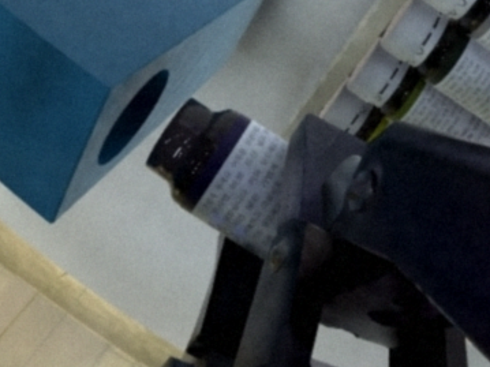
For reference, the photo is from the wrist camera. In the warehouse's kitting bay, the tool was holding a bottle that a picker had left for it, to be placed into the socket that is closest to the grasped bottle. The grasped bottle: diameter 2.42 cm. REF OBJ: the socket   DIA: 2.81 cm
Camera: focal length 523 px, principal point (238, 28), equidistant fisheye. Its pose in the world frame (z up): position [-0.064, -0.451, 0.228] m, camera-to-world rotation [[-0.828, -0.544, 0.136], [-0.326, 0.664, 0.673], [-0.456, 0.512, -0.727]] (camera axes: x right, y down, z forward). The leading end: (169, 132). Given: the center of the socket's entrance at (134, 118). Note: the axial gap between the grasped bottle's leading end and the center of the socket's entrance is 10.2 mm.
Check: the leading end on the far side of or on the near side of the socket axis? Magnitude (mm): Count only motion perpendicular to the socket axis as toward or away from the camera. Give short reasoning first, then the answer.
Leading end at (169, 132), socket at (134, 118)
Gap along the axis ≈ 10.2 mm
Pushed straight in, it lands at (131, 105)
Its miss has a component of 9.3 px to the near side
Scale that way ≈ 0.92 px/mm
Offset = 9.3 / 0.92 = 10.1 mm
Answer: 10.1 mm to the near side
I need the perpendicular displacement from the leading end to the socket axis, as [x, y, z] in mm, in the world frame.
[0.0, 9.5, -3.8]
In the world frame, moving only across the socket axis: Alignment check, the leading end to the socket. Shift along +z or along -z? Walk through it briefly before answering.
Move toward the bottom of the picture ≈ 1.9 mm, along [0.00, 0.54, 0.84]
Move to the far side ≈ 10.0 mm, along [0.00, 0.84, -0.54]
z: 1.9 × 0.84 + 10.0 × -0.54 = -3.8 mm
Answer: -z
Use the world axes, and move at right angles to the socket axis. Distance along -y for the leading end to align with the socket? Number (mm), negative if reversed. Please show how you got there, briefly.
Move toward the bottom of the picture ≈ 1.9 mm, along [0.00, 0.54, 0.84]
Move to the far side ≈ 10.0 mm, along [0.00, 0.84, -0.54]
y: 1.9 × 0.54 + 10.0 × 0.84 = 9.4 mm
Answer: -9.4
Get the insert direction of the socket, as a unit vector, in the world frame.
[1.00, 0.00, 0.00]
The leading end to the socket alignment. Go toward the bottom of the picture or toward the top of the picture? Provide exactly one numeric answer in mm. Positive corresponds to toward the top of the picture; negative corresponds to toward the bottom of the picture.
-1.9
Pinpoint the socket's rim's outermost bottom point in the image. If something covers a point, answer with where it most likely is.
(100, 165)
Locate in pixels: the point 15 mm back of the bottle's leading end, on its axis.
(227, 170)
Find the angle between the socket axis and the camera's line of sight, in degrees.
78
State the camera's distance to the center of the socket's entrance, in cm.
12.5 cm
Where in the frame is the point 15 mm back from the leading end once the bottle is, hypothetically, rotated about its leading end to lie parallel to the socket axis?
(226, 172)
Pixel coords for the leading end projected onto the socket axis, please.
(168, 142)
